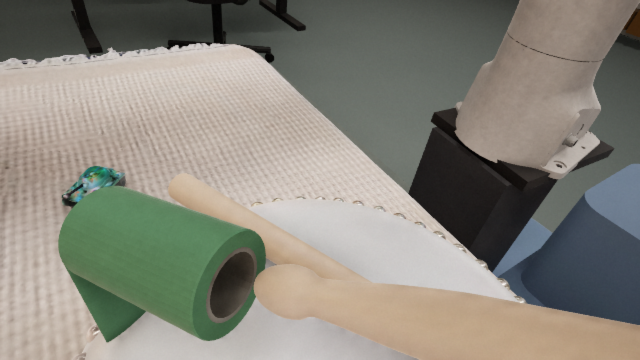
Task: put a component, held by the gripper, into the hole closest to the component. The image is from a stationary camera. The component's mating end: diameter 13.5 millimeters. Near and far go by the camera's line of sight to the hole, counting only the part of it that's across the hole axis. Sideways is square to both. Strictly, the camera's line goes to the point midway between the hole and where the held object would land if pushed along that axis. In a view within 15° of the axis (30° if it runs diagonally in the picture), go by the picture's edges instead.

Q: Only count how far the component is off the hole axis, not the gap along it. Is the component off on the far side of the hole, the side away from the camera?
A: Yes
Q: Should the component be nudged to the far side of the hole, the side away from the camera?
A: No
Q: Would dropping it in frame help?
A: Yes
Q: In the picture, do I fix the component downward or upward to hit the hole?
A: Fix it downward in the picture.
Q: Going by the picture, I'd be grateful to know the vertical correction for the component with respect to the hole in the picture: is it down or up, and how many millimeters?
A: Down, 3 mm
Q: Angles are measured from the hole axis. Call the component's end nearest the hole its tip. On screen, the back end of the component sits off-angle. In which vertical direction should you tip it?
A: Down
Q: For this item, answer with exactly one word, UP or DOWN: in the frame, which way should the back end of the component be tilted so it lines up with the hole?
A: DOWN
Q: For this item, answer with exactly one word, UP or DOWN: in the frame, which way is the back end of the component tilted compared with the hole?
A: UP
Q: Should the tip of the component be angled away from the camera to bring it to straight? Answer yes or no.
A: no
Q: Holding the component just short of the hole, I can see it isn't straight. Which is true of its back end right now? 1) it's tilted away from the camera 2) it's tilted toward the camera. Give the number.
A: 2
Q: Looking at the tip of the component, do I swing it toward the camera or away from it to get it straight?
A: Toward
